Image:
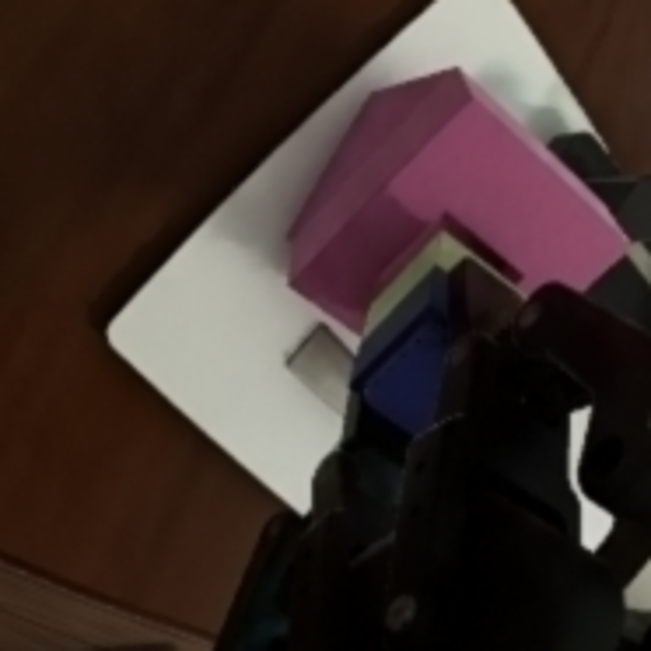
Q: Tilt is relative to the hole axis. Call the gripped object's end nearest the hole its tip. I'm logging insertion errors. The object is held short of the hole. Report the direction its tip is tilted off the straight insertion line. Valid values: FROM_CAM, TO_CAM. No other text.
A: FROM_CAM
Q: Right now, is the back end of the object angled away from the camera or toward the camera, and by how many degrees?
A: Toward the camera, 3 degrees
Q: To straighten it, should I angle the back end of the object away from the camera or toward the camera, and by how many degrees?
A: Away from the camera, 3 degrees
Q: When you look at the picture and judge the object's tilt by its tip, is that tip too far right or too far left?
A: The tip is too far right.
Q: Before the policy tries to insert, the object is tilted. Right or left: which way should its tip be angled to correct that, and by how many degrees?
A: Left, 10 degrees
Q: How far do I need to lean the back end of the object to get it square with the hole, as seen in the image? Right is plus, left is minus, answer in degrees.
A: 10°
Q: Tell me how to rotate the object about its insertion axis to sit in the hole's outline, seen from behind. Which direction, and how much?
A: Clockwise, 4 degrees
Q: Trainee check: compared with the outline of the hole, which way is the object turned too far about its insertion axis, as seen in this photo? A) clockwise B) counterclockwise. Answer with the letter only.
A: B
